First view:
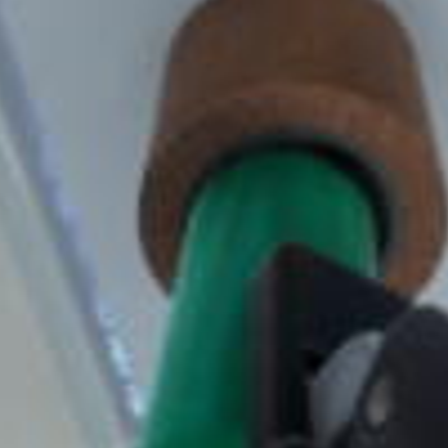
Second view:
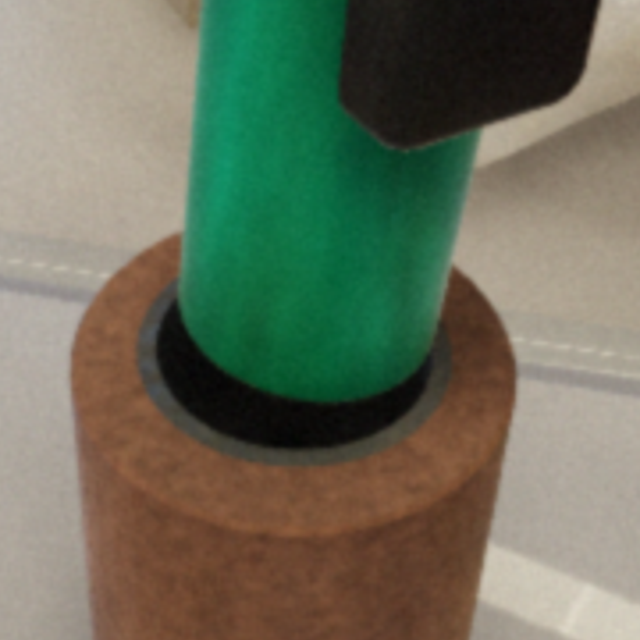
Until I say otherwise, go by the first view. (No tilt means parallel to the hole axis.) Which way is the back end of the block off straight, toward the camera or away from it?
Toward the camera, by 4°.

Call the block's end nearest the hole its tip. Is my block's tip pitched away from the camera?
Yes.

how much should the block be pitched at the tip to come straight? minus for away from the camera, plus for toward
+4°

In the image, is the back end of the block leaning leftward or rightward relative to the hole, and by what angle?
Leftward, 3°

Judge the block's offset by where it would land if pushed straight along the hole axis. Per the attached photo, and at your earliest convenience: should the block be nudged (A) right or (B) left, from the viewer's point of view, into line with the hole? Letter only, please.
A

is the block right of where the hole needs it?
no

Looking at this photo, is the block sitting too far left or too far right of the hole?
It's sitting too far left.
